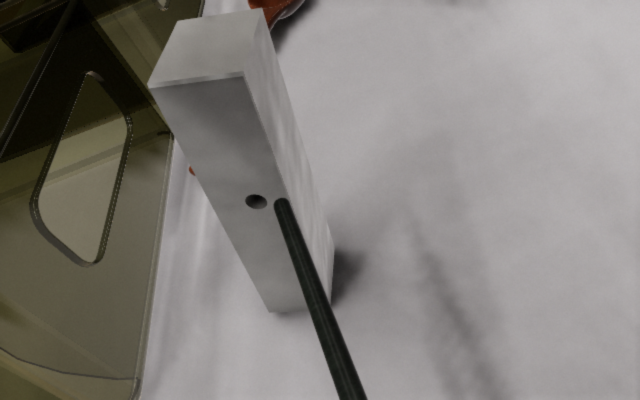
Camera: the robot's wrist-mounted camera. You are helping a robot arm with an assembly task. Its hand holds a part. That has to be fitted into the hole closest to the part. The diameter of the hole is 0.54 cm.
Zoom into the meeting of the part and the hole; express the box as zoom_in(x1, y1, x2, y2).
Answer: zoom_in(210, 160, 380, 330)
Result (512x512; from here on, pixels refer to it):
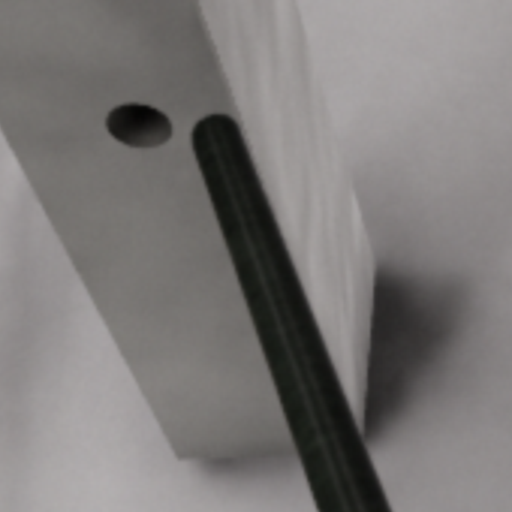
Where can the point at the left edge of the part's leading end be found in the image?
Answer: (187,127)
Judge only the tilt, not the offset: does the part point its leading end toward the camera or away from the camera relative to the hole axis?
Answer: Away
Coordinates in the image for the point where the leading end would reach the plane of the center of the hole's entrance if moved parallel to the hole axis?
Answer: (219,85)
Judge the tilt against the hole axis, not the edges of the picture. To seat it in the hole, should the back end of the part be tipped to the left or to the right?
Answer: left
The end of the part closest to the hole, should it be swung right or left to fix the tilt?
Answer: It should be swung right.
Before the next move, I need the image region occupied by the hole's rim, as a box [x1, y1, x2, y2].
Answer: [105, 103, 172, 148]
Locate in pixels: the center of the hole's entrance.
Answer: (139,126)
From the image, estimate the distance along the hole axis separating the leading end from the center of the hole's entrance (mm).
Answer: 4.1
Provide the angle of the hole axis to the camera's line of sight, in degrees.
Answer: 50
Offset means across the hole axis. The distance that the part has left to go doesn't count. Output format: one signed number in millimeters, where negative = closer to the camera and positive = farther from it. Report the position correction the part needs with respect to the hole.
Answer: 6.5
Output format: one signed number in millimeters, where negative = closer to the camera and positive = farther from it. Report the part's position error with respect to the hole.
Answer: -6.5
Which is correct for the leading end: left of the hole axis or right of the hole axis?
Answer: Right
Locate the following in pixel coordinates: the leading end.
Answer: (212,125)
